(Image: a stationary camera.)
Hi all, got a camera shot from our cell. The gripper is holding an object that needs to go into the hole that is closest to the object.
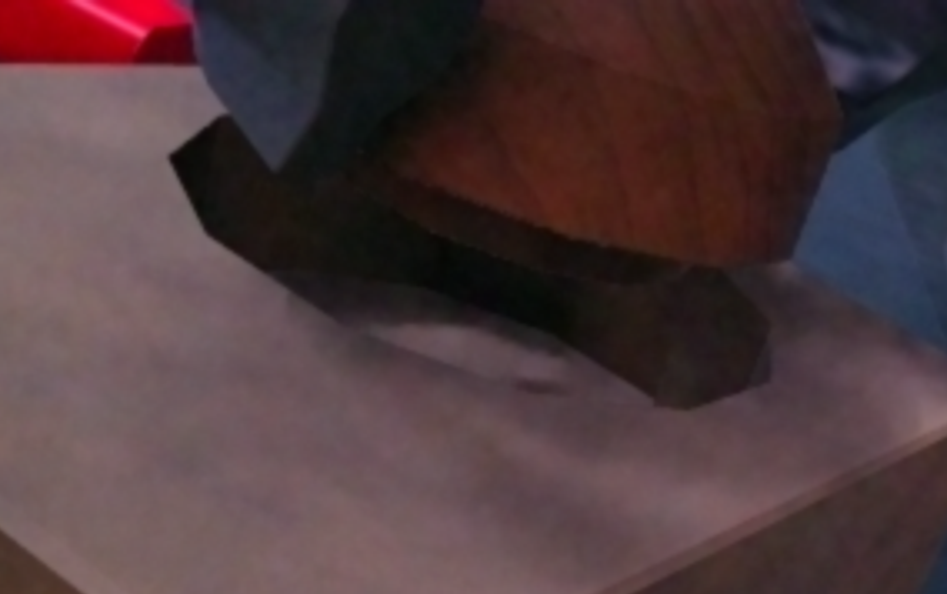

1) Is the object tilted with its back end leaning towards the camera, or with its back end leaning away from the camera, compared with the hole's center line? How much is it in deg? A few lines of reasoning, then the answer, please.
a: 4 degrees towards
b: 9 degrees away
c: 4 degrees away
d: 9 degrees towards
Bottom at (507, 206)
10 mm back along its center line: (545, 80)
If it were straight, that would be at (545, 82)
The difference has a component of 2.4 px away from the camera
At about 3.41 px/mm, that's 2.4 / 3.41 = 0.7 mm
Its back end leans asin(0.7 / 10) = 4° that way, so its bottom points towards the camera
Answer: c
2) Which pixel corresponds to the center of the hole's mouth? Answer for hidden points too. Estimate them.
(493, 247)
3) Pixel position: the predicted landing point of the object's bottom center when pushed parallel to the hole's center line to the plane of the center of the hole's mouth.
(494, 251)
